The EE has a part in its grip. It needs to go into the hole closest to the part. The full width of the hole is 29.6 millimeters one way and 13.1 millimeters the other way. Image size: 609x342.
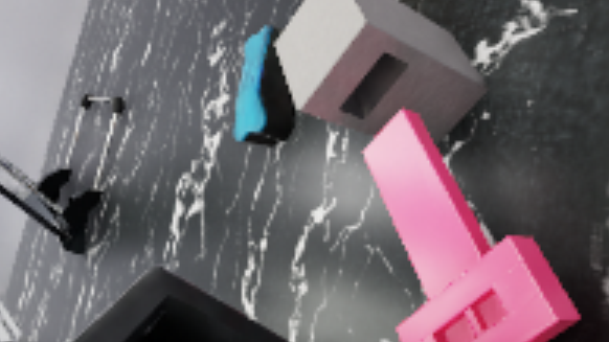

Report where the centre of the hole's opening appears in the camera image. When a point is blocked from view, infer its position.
(373, 87)
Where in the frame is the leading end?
(389, 132)
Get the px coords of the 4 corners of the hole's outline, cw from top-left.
(384, 51), (410, 64), (364, 119), (337, 109)
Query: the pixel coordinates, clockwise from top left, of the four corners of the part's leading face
(401, 107), (417, 112), (377, 155), (361, 152)
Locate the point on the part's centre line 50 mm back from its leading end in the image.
(444, 243)
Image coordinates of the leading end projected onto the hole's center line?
(387, 114)
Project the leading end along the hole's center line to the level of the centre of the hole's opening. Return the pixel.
(376, 106)
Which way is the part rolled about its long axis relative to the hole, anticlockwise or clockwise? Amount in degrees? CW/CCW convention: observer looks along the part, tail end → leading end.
Anticlockwise, 0.8°
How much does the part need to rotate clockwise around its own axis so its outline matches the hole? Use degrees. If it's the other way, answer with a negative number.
+0.8
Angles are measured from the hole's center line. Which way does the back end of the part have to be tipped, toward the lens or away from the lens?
Toward the lens
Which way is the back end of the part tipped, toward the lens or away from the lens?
Away from the lens
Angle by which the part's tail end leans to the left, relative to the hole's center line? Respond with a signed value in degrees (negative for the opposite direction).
-0.3
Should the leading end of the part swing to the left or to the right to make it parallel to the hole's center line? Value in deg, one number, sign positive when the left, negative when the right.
-0.3
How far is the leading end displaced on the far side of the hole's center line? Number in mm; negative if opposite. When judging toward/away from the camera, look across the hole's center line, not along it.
+9.4
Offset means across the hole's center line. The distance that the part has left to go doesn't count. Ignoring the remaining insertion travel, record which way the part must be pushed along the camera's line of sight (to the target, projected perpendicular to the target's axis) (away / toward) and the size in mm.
Toward, 9.4 mm
